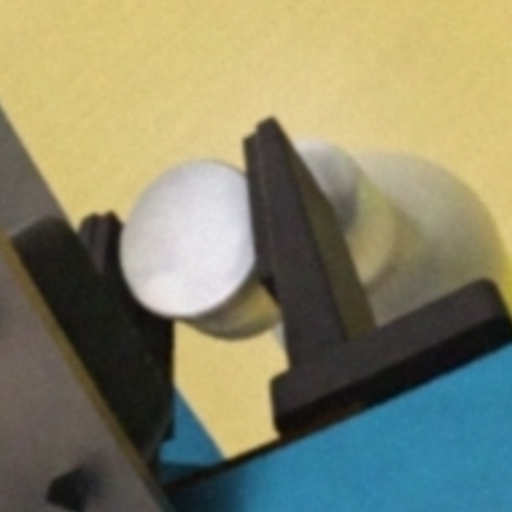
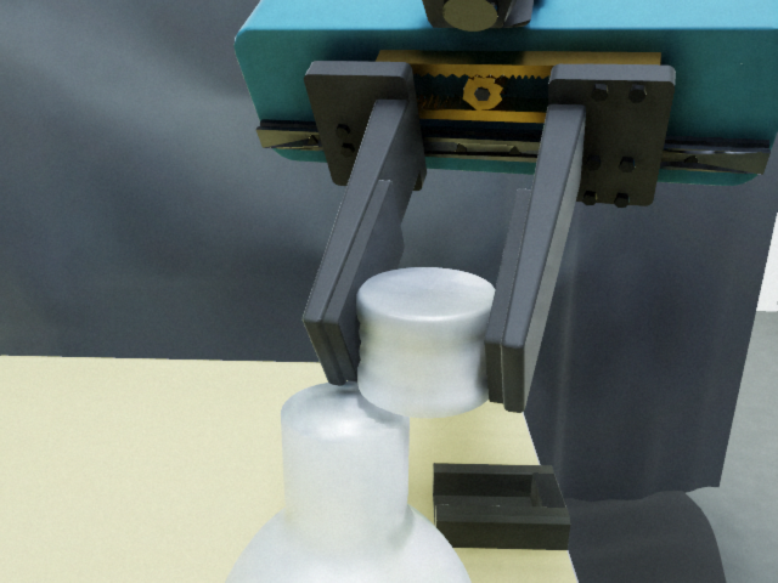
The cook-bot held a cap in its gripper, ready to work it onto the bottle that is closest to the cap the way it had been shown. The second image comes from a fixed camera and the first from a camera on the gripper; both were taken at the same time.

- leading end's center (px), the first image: [241, 269]
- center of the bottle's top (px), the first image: [300, 202]
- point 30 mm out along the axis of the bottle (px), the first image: [238, 147]
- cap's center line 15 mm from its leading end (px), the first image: [206, 247]
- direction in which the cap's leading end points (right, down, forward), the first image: [0.37, 0.33, 0.87]
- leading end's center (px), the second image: [425, 386]
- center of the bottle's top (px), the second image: [345, 409]
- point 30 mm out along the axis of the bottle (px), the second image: [344, 274]
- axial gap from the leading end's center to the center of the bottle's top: 4 mm
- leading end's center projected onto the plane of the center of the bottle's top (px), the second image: [425, 401]
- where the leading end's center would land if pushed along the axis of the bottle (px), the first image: [248, 273]

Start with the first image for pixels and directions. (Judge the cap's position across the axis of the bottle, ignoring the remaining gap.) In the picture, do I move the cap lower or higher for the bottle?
Move it higher in the picture.

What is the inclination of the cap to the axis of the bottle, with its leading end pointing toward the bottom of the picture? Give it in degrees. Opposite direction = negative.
1.5
